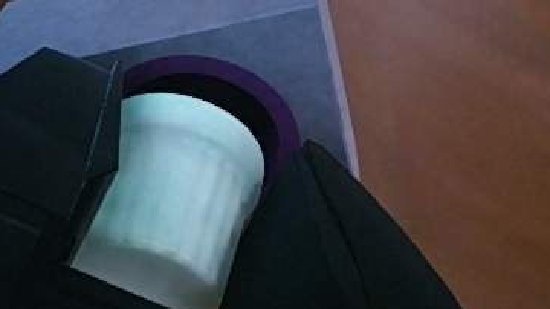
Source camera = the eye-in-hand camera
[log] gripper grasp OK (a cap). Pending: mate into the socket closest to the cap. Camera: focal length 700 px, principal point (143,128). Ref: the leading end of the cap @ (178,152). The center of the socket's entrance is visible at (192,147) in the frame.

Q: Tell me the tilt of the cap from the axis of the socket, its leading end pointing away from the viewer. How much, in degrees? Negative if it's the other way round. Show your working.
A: Leading end at (178,152)
20 mm back along its center line: (148,264)
If it were straight, that would be at (159,248)
The difference has a component of 20.9 px away from the viewer
At about 5.33 px/mm, that's 20.9 / 5.33 = 3.9 mm
Its back end leans asin(3.9 / 20) = 11° that way, so its leading end points toward the viewer
Answer: -11

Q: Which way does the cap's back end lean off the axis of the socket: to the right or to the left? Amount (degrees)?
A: Left, 3°

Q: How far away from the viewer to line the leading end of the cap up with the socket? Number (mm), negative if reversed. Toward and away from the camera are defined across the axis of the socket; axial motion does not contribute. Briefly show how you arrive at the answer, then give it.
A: Leading end at (178,152), socket at (192,147)
Gap along the axis ≈ 5.2 mm
Pushed straight in, it lands at (183,131)
Its miss has a component of 13.2 px toward the viewer
Scale that way ≈ 5.06 px/mm
Offset = 13.2 / 5.06 = 2.6 mm
Answer: +2.6
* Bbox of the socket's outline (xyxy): [108, 73, 280, 211]
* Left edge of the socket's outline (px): (108,130)
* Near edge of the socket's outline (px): (206,74)
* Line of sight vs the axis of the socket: 38°
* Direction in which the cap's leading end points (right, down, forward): [0.24, -0.72, 0.66]
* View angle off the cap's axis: 50°
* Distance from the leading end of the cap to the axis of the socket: 3.2 mm
